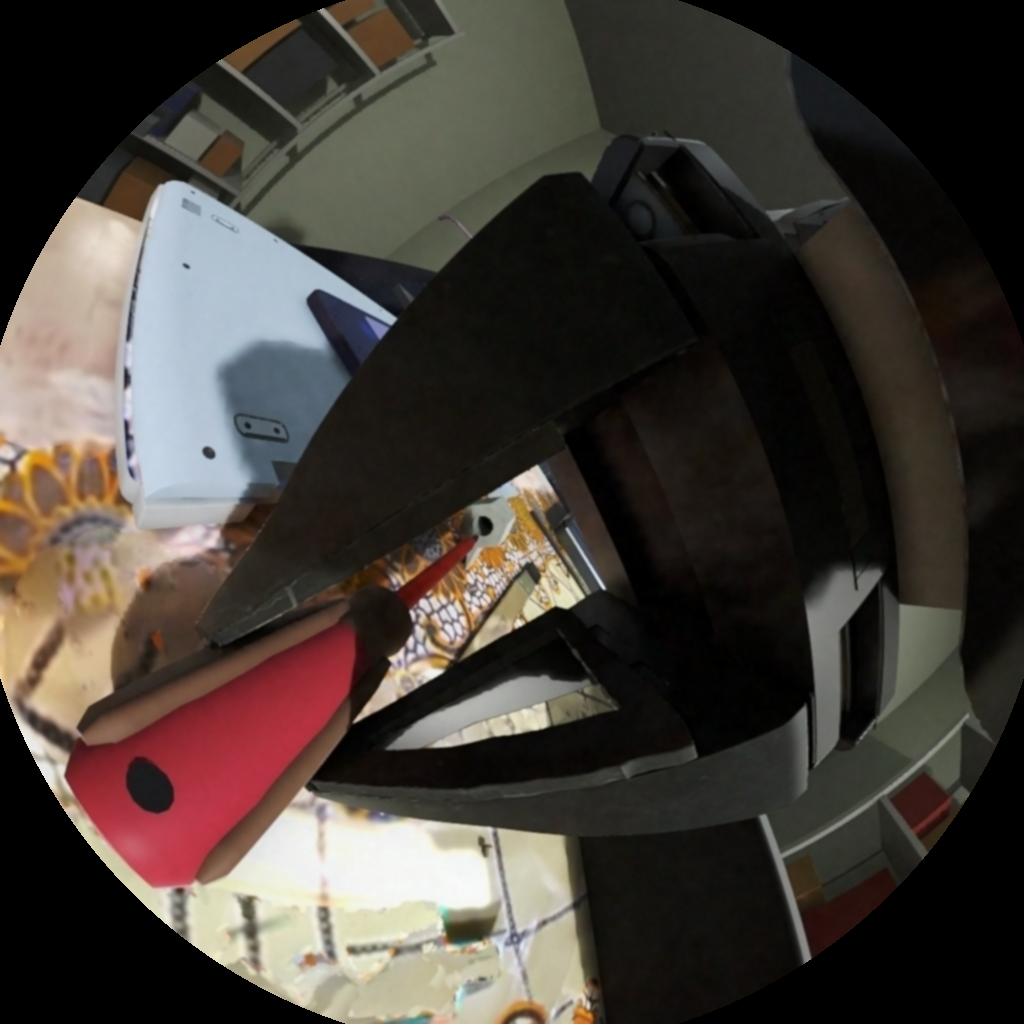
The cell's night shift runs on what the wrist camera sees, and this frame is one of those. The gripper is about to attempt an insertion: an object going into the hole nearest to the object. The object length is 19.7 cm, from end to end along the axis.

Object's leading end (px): (477,536)
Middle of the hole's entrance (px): (482,526)
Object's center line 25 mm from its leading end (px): (464,546)
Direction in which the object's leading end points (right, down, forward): [0.17, -0.13, 0.98]
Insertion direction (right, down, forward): [0.18, -0.18, 0.97]
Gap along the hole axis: 1.5 mm
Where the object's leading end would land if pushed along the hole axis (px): (478,535)
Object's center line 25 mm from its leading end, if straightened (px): (463,548)
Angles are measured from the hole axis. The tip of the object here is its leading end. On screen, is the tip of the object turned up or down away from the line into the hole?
down
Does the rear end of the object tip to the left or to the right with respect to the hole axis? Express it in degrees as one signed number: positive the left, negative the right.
-1
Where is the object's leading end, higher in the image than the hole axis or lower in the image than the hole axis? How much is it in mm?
5.6 mm lower
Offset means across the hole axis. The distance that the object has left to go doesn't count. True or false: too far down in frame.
True
